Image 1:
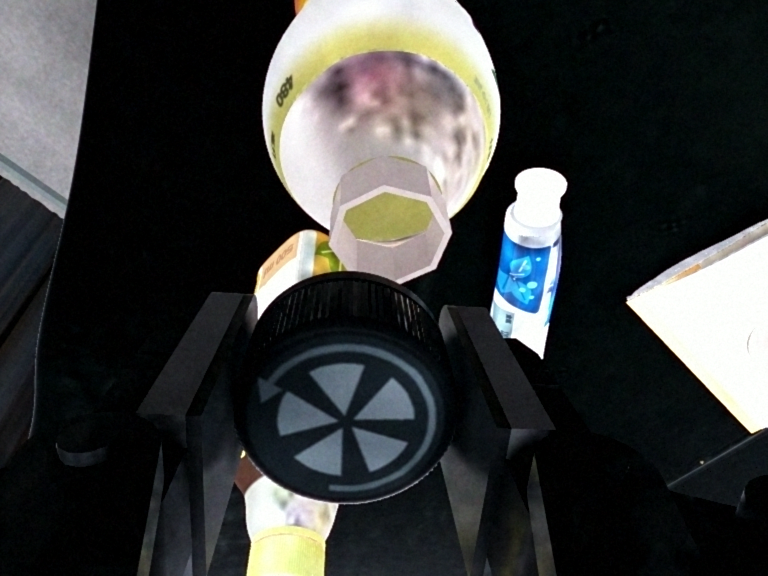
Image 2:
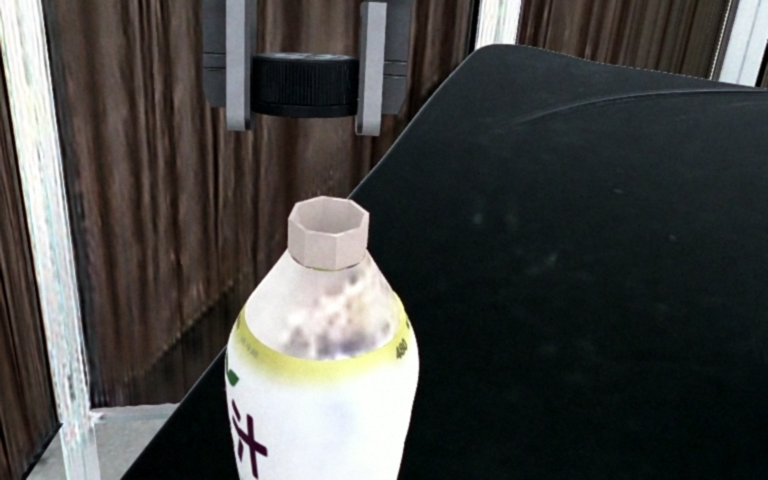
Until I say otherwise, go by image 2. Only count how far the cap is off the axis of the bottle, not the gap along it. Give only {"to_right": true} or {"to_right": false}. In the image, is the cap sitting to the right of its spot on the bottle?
{"to_right": false}
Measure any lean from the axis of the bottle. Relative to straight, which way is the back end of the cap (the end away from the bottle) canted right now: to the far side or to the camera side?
Far side
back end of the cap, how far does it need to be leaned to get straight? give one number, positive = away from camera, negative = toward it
-16°
